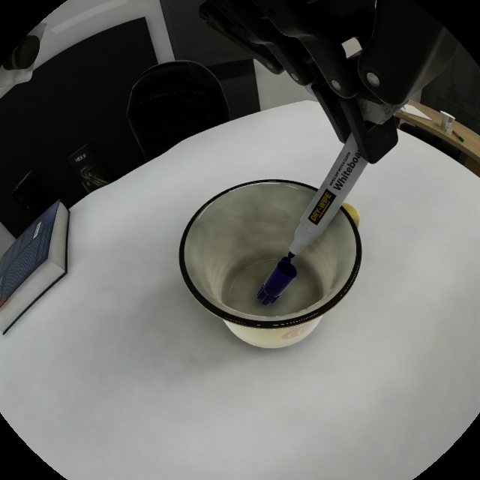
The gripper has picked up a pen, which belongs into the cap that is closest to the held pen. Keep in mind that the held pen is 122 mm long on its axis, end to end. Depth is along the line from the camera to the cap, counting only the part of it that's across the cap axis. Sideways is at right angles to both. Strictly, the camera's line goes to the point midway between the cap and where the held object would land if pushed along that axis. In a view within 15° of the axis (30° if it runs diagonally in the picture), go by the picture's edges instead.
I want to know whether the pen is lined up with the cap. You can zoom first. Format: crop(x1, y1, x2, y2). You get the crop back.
crop(230, 210, 330, 310)
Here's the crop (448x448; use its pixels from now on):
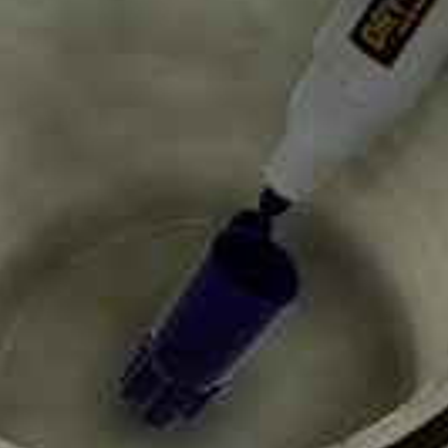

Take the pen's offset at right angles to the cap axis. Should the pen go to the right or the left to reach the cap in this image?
The right

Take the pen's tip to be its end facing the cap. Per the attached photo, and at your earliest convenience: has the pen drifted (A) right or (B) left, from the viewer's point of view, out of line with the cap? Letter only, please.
B

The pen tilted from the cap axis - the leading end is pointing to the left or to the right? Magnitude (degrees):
0°

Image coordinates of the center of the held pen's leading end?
[262, 217]

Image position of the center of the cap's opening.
[257, 265]

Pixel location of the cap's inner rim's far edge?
[272, 244]

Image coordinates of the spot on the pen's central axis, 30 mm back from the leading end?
[369, 63]

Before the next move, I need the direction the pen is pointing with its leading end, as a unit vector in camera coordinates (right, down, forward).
[-0.33, 0.71, 0.62]

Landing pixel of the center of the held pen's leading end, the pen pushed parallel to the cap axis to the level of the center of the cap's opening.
[237, 252]
